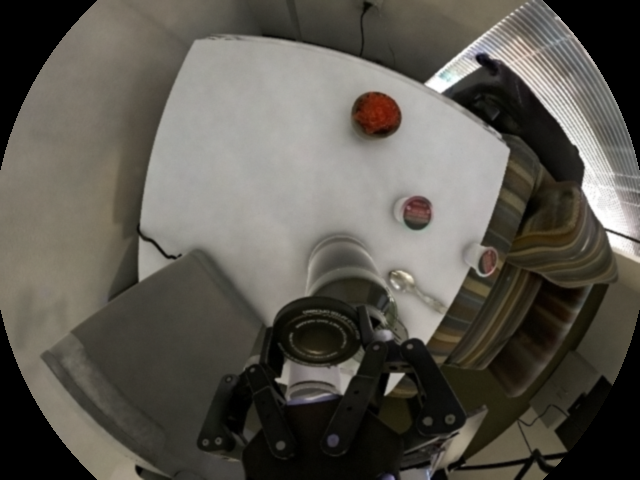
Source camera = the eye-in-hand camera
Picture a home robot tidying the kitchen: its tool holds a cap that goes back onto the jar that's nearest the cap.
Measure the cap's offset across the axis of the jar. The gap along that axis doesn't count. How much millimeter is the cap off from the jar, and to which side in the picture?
27.2 mm to the left

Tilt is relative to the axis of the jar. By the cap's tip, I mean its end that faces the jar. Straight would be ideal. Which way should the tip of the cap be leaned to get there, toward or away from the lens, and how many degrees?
Away from the lens, 6°

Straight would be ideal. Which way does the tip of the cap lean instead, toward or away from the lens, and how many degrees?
Toward the lens, 6°

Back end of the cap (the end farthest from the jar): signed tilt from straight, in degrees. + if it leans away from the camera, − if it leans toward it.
6°

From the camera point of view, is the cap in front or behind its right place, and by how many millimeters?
In front, 18.4 mm
